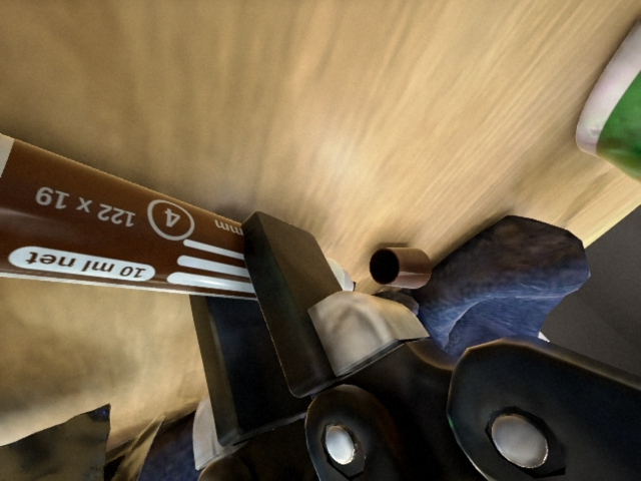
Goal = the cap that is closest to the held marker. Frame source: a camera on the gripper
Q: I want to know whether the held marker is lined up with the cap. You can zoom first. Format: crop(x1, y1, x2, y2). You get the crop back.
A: crop(320, 250, 440, 370)
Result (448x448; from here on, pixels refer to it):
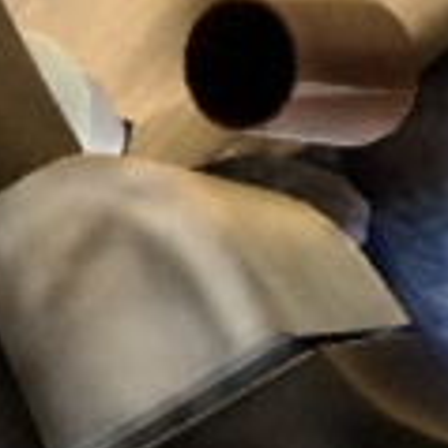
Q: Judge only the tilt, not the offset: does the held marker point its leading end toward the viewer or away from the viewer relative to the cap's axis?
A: away
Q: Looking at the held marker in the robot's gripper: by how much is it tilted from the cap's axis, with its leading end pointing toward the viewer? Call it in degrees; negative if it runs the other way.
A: -11
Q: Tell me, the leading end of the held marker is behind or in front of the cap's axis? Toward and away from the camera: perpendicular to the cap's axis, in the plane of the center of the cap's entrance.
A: behind
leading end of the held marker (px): (128, 139)
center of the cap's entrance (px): (237, 62)
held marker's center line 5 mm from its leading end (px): (105, 134)
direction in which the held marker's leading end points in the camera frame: [0.58, 0.25, 0.77]
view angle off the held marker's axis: 30°
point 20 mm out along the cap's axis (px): (117, 56)
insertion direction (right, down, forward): [0.74, 0.10, 0.67]
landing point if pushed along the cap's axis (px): (187, 138)
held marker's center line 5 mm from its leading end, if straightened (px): (97, 140)
